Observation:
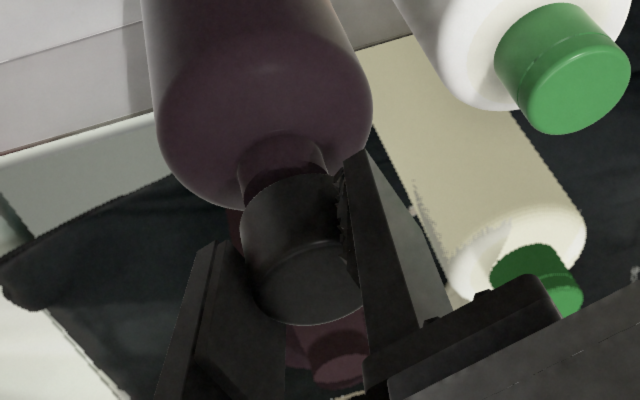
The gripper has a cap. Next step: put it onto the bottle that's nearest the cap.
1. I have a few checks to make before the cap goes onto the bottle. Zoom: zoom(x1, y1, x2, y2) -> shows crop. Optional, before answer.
zoom(140, 90, 400, 350)
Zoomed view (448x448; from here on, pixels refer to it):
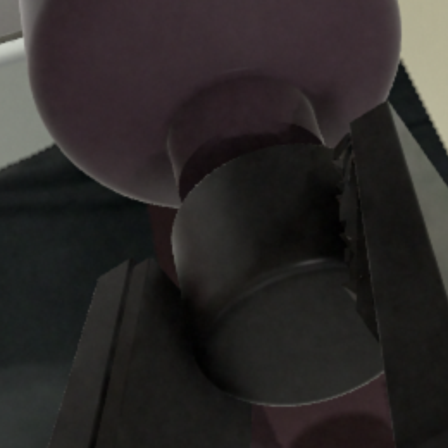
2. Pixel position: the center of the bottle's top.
(254, 178)
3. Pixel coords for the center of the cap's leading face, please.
(279, 224)
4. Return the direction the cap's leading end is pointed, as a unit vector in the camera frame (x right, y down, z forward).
[-0.22, -0.68, 0.70]
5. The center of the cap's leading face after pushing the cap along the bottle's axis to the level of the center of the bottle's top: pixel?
(258, 154)
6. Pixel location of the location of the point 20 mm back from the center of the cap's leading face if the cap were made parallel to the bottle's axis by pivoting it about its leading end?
(310, 325)
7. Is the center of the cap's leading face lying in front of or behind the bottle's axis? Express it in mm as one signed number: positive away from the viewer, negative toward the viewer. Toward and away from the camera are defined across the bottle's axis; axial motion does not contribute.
-5
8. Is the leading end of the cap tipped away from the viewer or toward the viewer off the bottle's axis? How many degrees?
Away, 2°
